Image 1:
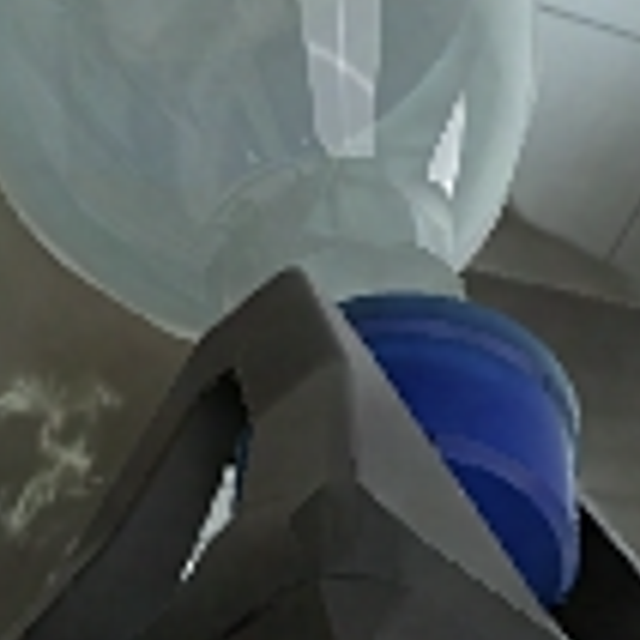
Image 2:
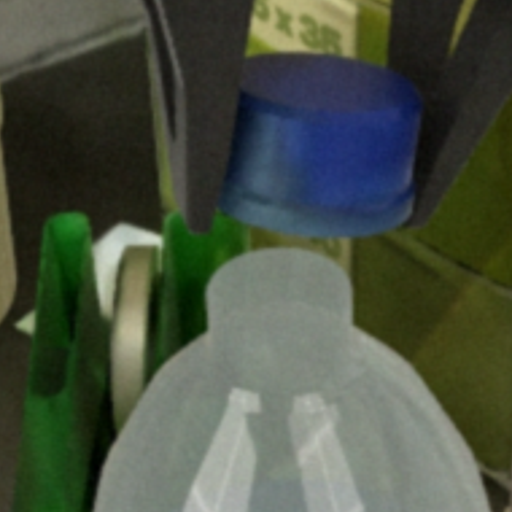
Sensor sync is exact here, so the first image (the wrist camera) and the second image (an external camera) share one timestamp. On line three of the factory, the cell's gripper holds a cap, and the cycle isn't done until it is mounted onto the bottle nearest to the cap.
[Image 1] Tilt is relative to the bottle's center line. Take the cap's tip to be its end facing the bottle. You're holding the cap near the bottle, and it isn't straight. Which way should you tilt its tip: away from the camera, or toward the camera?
toward
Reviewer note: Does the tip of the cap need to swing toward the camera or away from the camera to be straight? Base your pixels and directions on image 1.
The tip needs to swing 5.1° toward the camera.
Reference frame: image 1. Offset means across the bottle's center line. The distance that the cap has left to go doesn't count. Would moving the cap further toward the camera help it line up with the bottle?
No
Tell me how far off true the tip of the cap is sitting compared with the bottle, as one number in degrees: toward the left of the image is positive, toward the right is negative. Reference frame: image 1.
-14.6°
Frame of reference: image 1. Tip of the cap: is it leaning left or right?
Right.
